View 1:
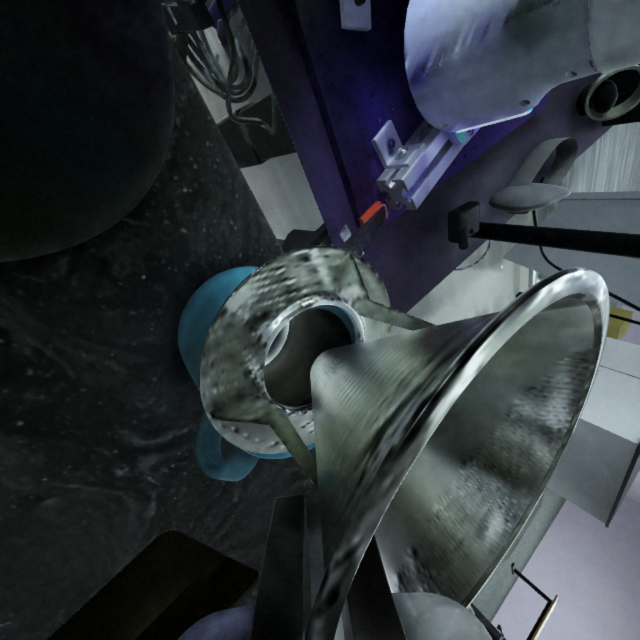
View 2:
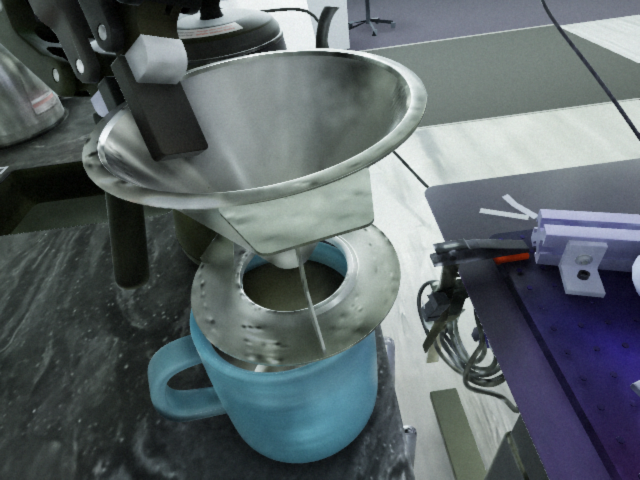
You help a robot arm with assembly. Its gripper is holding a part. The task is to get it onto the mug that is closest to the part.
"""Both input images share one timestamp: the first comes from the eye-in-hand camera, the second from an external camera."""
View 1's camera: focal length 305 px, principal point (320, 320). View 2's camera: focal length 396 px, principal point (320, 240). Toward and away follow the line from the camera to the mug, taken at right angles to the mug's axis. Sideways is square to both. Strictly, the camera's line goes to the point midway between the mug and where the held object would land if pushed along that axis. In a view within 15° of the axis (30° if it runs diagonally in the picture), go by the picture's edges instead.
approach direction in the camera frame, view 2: [0.11, 0.75, 0.65]
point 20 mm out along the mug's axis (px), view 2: (270, 265)
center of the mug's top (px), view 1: (309, 383)
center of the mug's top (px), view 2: (279, 296)
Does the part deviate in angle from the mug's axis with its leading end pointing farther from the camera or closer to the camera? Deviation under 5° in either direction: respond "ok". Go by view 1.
ok
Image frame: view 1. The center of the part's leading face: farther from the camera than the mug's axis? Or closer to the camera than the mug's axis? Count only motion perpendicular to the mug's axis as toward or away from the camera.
closer
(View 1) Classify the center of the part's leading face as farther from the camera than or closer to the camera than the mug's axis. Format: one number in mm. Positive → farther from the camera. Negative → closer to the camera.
-10.1
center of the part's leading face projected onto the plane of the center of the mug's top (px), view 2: (295, 275)
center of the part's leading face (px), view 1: (312, 356)
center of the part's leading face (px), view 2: (294, 272)
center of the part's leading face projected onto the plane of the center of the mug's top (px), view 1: (310, 355)
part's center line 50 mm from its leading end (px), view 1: (397, 420)
